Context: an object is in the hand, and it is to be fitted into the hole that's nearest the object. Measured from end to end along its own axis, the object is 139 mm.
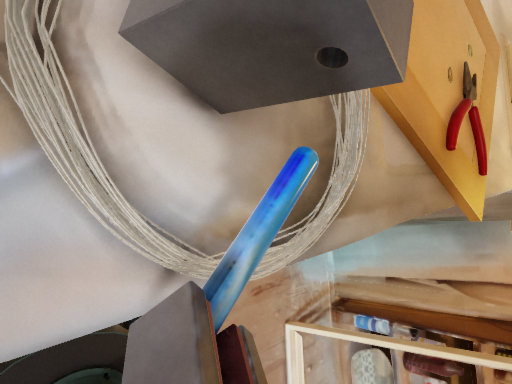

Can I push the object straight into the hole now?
Not yet. Tilt the object's back end 17° to the right and 17° away from the viewer, pivoting on its leading end. Move the object 1.7 mm to the right. Then guide it straight in.

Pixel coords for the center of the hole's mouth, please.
(332, 58)

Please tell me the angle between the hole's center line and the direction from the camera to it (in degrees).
52°

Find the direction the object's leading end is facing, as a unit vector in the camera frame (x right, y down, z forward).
[0.50, -0.73, 0.47]

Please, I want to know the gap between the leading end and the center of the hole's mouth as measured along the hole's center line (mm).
36.7 mm

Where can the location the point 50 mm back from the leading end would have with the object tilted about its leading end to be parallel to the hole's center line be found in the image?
(278, 315)

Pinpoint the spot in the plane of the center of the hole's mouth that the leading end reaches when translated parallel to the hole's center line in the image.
(327, 57)
